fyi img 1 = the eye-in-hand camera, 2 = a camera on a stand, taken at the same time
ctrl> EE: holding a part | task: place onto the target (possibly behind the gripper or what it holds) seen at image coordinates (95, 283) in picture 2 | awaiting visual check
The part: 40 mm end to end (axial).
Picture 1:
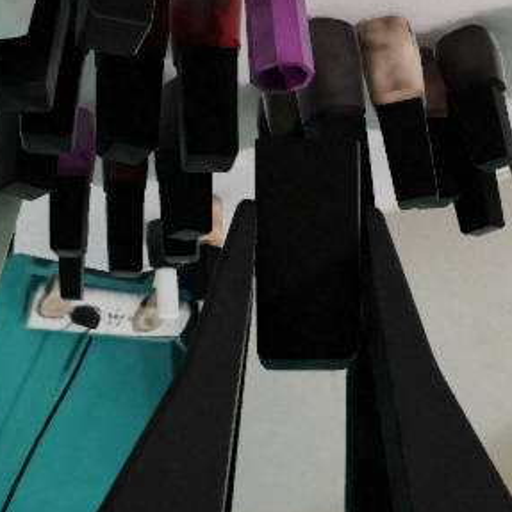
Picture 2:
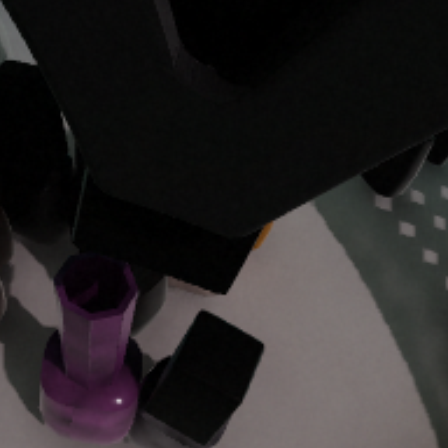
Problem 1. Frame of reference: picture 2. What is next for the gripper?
Tilt the part's back end 7° left and 6° towards the camera, pivoting on its leading end. Move the part 8.6 mm left and 3.5 mm away from the camera. Then push it straight on.
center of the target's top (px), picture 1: (281, 78)
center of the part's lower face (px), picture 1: (305, 162)
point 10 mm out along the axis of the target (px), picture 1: (285, 116)
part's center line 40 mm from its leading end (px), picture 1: (306, 365)
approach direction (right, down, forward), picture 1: [-0.12, -0.90, 0.42]
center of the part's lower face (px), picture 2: (161, 214)
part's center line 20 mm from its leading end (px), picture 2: (204, 82)
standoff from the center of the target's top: 25.1 mm
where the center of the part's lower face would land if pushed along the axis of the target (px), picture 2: (142, 307)
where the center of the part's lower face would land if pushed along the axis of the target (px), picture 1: (293, 56)

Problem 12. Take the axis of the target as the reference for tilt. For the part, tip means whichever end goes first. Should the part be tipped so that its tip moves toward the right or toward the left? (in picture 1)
Its tip should move toward the left.
